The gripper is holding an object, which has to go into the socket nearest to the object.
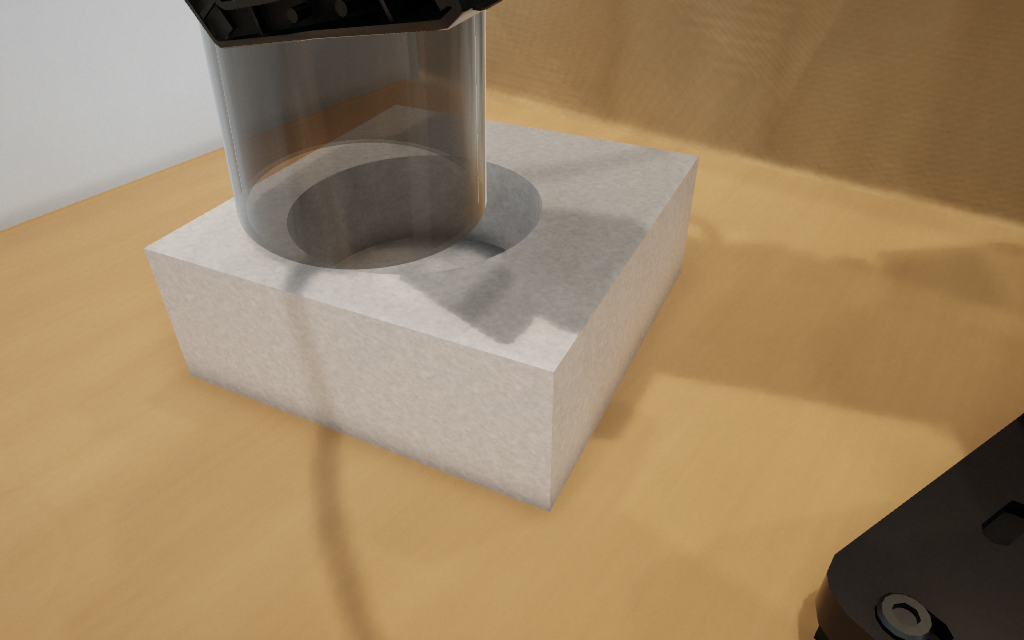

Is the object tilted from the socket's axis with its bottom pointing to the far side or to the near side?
Far side
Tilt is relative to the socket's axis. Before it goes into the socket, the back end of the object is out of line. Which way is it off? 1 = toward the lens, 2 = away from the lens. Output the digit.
1
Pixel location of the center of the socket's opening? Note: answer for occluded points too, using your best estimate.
(416, 206)
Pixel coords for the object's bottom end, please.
(365, 196)
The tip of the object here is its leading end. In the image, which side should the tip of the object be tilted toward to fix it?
Right
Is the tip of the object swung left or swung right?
It's swung left.
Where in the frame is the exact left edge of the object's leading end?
(237, 203)
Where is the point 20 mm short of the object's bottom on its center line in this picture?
(358, 134)
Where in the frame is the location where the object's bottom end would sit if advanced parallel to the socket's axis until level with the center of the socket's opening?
(367, 209)
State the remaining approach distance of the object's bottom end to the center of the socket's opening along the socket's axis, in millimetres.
4 mm
